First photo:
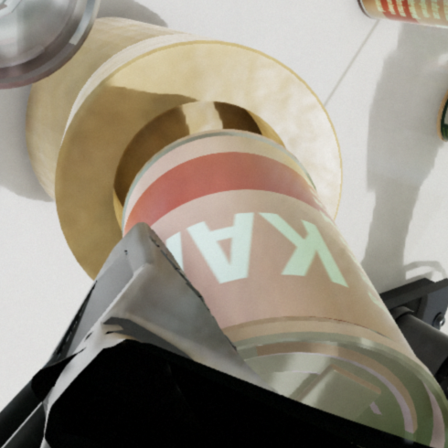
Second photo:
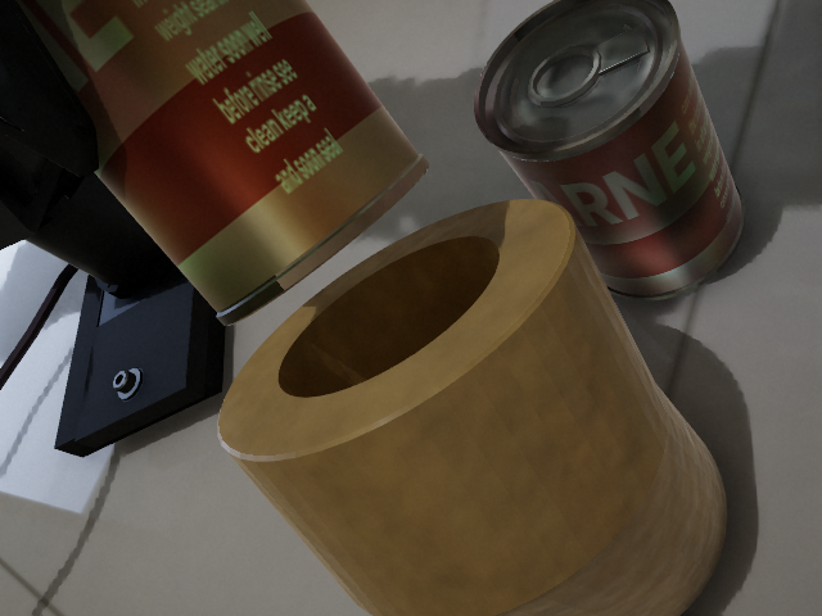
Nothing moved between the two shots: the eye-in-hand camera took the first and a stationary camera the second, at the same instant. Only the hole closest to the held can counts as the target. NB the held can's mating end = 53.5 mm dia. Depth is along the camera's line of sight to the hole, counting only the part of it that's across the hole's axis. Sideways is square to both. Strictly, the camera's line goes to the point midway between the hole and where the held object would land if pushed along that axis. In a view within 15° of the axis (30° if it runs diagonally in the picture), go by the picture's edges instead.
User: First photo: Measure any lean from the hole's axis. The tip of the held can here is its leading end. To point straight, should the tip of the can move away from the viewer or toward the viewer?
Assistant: away

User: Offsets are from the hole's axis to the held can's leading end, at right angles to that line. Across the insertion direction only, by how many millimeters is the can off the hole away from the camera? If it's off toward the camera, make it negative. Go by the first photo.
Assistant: +2.4 mm

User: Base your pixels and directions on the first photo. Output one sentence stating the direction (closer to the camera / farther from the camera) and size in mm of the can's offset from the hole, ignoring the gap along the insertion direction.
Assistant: The can is 2.4 mm farther from the camera.

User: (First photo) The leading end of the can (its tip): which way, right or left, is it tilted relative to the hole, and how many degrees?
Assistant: Right, 8.3°
